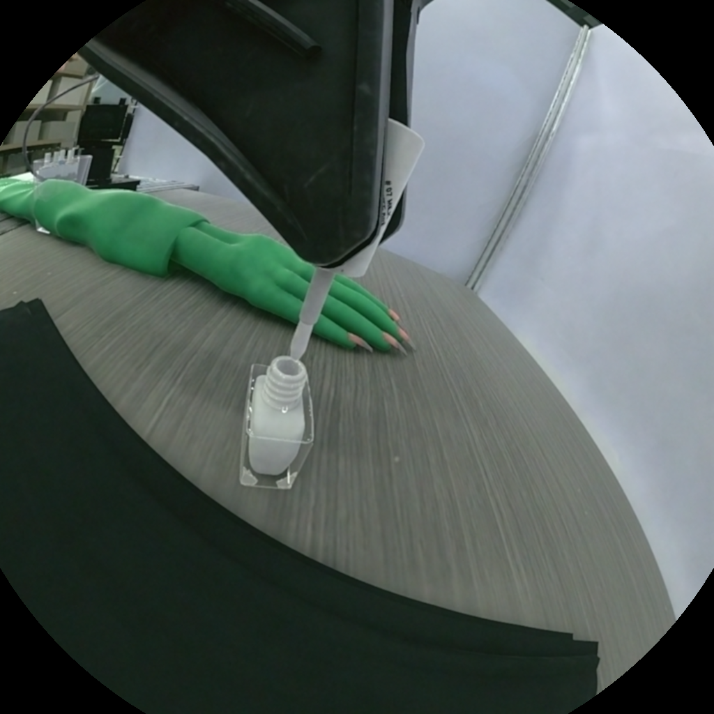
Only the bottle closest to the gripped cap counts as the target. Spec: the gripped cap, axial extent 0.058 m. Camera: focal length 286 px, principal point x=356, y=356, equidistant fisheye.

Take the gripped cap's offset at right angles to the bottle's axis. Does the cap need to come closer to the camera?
No.
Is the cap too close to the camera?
Yes.
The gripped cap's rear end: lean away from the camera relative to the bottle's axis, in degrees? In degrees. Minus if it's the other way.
-1
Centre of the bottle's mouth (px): x=289, y=366
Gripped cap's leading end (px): x=294, y=358
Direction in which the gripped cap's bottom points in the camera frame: [-0.38, 0.76, 0.52]
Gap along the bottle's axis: 7.0 mm
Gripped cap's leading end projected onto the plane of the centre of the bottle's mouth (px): x=288, y=378
